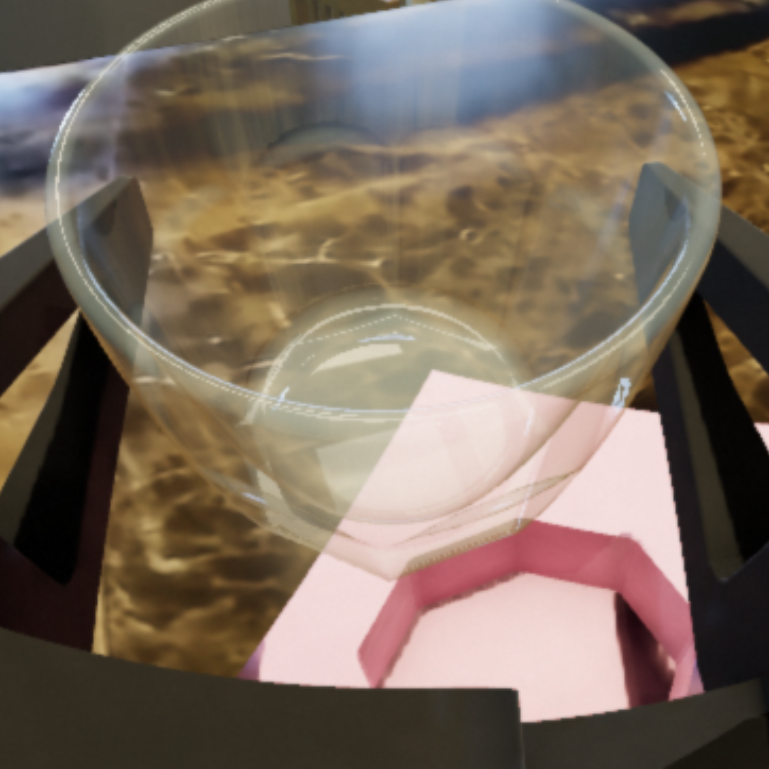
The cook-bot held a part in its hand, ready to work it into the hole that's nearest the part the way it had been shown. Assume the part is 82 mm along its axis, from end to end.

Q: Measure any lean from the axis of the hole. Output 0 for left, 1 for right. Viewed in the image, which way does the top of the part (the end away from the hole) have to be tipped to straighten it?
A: 0
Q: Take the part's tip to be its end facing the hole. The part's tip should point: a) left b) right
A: b
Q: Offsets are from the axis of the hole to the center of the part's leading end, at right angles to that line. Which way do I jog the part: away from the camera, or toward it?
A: toward
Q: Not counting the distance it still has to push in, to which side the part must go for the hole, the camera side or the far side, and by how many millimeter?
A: To the camera side, 29.2 mm.
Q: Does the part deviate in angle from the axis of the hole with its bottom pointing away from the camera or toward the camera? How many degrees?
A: Away, 11 degrees
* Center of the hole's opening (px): [532, 648]
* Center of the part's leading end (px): [392, 435]
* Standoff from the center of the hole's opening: 50.7 mm
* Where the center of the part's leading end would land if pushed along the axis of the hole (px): [412, 551]
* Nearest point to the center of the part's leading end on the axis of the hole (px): [544, 552]
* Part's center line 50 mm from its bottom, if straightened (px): [364, 242]
